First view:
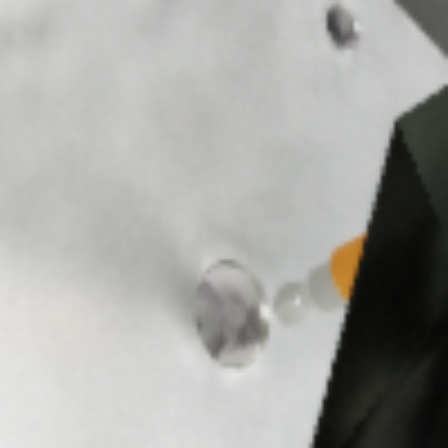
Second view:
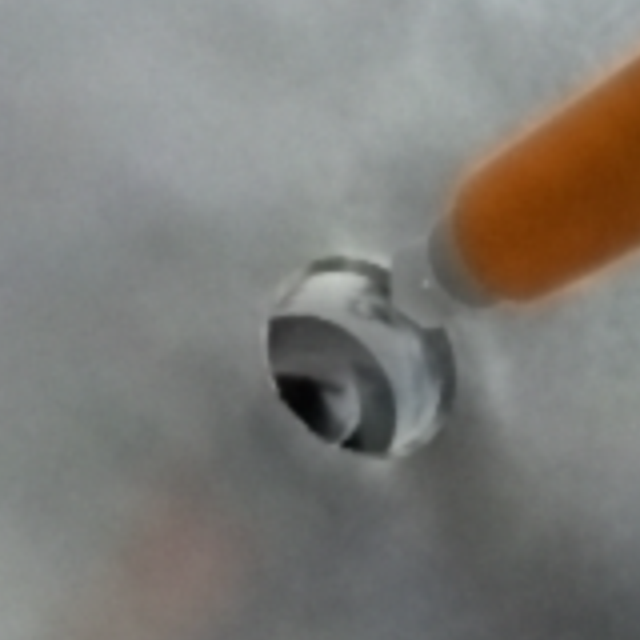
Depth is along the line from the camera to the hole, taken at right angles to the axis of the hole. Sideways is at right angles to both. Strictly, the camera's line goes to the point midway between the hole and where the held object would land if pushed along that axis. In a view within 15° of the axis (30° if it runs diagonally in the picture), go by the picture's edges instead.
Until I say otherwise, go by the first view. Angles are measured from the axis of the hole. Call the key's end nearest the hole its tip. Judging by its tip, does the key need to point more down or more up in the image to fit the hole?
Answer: up
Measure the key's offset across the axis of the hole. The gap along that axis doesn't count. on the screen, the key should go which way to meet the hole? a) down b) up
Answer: b
